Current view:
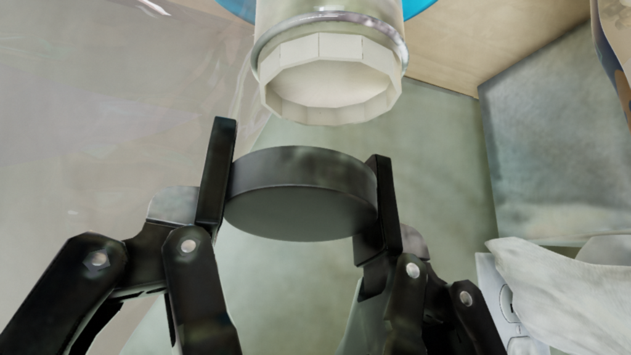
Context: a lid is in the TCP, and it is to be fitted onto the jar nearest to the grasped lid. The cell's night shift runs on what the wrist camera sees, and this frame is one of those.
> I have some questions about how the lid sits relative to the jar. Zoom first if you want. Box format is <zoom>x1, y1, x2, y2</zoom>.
<zoom>200, 0, 490, 290</zoom>
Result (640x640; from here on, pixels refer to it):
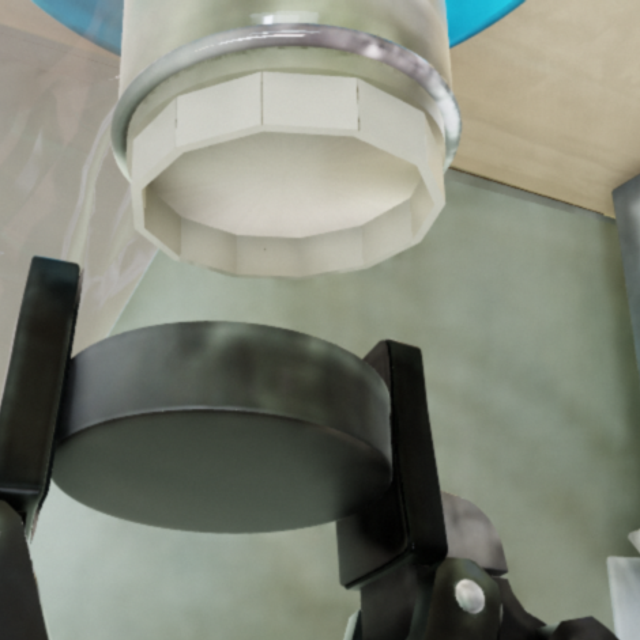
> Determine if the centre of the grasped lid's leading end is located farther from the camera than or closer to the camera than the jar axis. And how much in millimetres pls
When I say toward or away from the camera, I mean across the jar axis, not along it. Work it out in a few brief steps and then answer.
Leading end at (223, 407), jar at (285, 216)
Gap along the axis ≈ 23.6 mm
Pushed straight on, it lands at (224, 265)
Its miss has a component of 48.8 px farther from the camera
Scale that way ≈ 3.04 px/mm
Offset = 48.8 / 3.04 = 16.1 mm
Answer: farther, 16.1 mm
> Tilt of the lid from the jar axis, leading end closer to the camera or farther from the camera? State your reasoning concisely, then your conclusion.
If it were straight, the lid would be seen about 75° from end-on
It's seen about 64° from end-on
Its tail end leans 75 - 64 = 11° closer to the camera, so its leading end points farther from the camera
Answer: farther
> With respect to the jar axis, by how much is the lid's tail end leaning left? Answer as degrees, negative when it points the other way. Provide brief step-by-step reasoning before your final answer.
Leading end at (223, 407)
10 mm back along its center line: (220, 468)
If it were straight, that would be at (222, 472)
The difference has a component of 1.5 px left
At about 6.78 px/mm, that's 1.5 / 6.78 = 0.2 mm
Its tail end leans asin(0.2 / 10) = 1° that way, so its leading end points right
Answer: 1
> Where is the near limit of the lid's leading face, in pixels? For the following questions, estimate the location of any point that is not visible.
(217, 319)
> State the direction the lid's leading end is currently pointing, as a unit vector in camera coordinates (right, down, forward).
[0.02, -0.89, 0.46]
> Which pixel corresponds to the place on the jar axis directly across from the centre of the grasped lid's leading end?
(287, 375)
